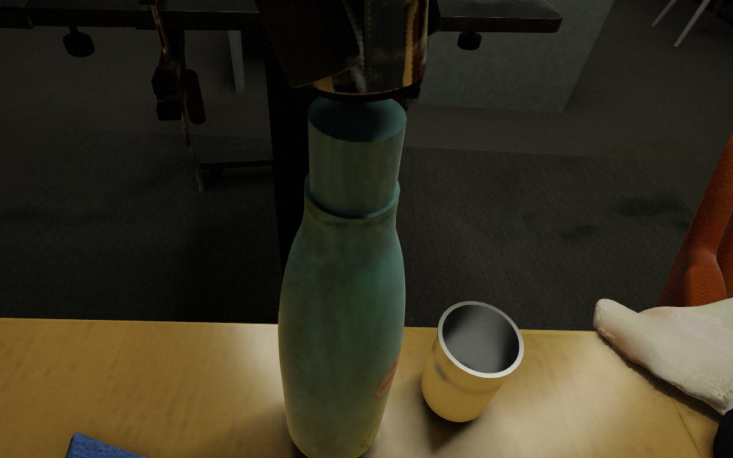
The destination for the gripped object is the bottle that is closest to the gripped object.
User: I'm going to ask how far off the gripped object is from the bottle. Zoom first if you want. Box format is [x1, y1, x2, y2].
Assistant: [300, 0, 500, 200]
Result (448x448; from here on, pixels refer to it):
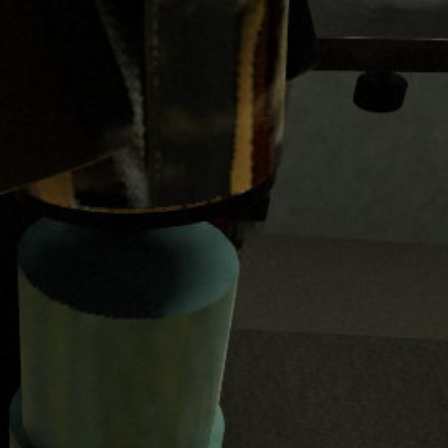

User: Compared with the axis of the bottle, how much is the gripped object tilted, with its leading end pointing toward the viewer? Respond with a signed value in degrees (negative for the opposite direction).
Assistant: 6.1

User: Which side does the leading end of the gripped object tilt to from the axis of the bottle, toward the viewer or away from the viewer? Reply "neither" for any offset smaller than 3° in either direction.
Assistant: toward

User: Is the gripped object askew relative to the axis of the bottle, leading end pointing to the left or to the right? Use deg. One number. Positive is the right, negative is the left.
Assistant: 8.4

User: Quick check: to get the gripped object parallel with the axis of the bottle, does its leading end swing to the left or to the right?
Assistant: left

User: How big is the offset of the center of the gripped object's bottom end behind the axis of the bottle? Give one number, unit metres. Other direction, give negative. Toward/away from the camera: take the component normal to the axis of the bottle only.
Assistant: 0.0024

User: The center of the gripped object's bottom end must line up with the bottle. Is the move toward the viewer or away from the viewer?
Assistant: toward
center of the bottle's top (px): (128, 253)
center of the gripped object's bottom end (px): (145, 177)
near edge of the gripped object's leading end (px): (138, 232)
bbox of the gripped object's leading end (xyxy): [14, 132, 276, 232]
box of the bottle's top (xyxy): [17, 197, 239, 318]
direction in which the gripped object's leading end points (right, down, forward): [0.06, 0.77, 0.64]
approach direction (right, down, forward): [-0.08, 0.69, 0.72]
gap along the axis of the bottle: 0.0106 m
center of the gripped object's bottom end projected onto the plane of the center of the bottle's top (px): (139, 245)
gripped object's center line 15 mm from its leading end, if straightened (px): (154, 66)
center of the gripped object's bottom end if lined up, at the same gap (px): (134, 184)
